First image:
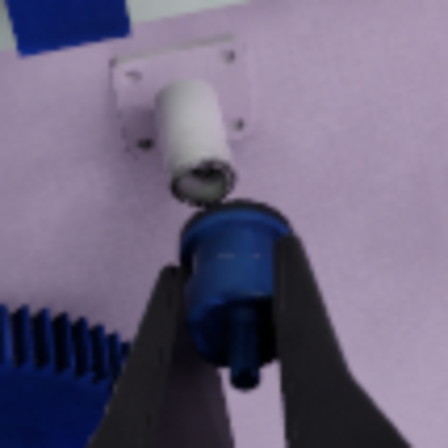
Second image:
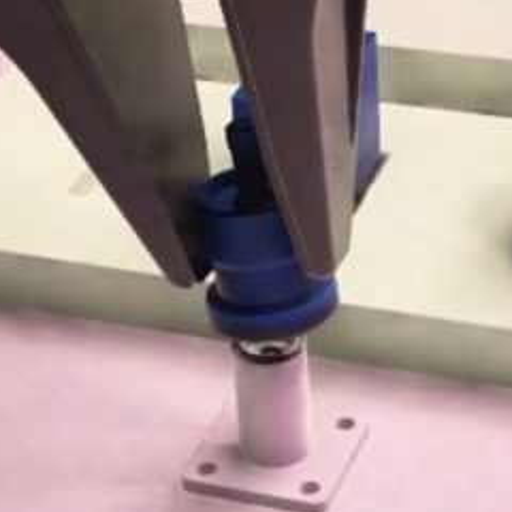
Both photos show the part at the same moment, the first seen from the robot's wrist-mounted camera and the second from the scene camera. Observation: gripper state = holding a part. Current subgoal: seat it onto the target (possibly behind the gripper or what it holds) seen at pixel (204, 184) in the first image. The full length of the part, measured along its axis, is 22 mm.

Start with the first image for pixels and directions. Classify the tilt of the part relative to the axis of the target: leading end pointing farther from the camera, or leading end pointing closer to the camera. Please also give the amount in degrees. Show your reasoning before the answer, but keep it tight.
If it were straight, the part would be seen about 49° from end-on
It's seen about 44° from end-on
Its tail end leans 49 - 44 = 5° closer to the camera, so its leading end points farther from the camera
=> farther, 5°

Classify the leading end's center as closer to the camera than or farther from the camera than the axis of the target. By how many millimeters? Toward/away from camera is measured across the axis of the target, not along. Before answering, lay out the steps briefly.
The first image: leading end at (236, 240), target at (204, 184)
The second image: leading end at (274, 312), target at (268, 338)
Let g be the gap along the axis, d the offset away from the first image's camera, and s the offset to the right in the first image
s ≈ 2.3 mm
In the first image it looks 7.4 mm out along the axis: 0.73 g + 0.68 d - 0.01 s = 7.4
In the second image it looks 2.8 mm out along the axis: 0.82 g - 0.53 d - 0.19 s = 2.8
Solving: g = 6.5 mm, d = 3.9 mm
=> farther, 3.9 mm

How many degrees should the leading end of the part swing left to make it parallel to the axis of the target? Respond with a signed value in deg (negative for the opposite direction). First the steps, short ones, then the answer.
Leading end at (236, 240)
20 mm back along its center line: (244, 368)
If it were straight, that would be at (269, 374)
The difference has a component of 22.9 px left
At about 8.95 px/mm, that's 22.9 / 8.95 = 2.6 mm
Its tail end leans asin(2.6 / 20) = 7° that way, so its leading end points right
=> 7

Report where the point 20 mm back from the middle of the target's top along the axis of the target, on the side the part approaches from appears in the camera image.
(233, 312)

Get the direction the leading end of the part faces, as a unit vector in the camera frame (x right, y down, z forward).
[0.01, -0.58, 0.82]

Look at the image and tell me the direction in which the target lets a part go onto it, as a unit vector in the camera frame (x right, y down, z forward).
[-0.14, -0.63, 0.77]

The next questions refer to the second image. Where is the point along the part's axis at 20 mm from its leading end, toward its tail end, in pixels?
(244, 141)

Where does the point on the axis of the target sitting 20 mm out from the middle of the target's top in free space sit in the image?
(256, 183)

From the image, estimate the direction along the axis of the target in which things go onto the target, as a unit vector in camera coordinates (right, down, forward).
[0.07, 0.80, 0.59]

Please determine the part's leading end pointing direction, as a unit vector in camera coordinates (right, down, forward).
[0.16, 0.86, 0.48]

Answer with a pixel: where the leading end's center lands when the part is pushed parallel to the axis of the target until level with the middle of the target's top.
(277, 361)

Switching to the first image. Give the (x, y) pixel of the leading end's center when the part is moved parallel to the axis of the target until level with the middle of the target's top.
(227, 201)
